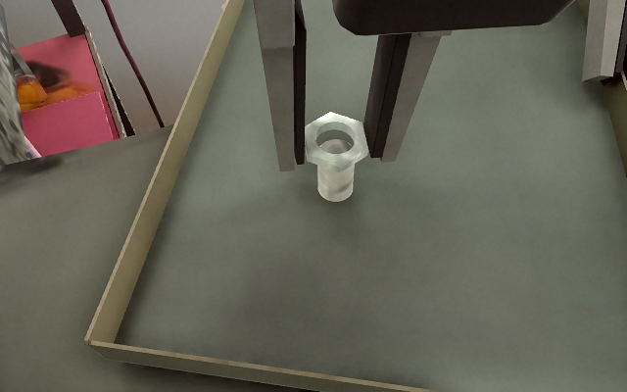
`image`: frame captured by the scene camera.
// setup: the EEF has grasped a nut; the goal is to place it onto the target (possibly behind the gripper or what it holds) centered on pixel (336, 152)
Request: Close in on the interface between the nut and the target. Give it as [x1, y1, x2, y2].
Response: [300, 90, 410, 200]
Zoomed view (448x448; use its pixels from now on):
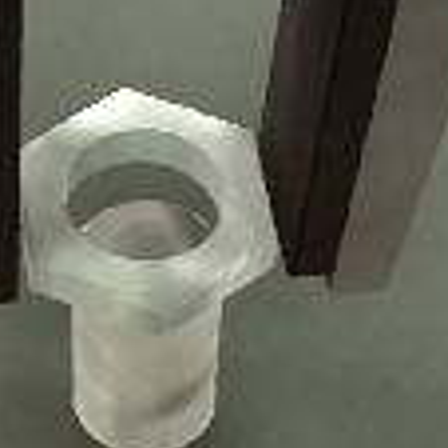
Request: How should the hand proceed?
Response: Swing the nut's tail end 2.7 degrees left and 4.4 degrees away from the camera, pivoting on its leading end. Shift the nut 0.5 mm right and 0.9 mm towards the camera. Then push it straight on.
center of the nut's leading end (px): (141, 224)
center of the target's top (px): (148, 252)
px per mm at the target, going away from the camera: 10.8
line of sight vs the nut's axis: 36.9 degrees
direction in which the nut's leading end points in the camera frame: [-0.02, 0.51, 0.86]
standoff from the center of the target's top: 1.9 mm
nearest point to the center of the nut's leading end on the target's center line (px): (148, 234)
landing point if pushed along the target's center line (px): (141, 242)
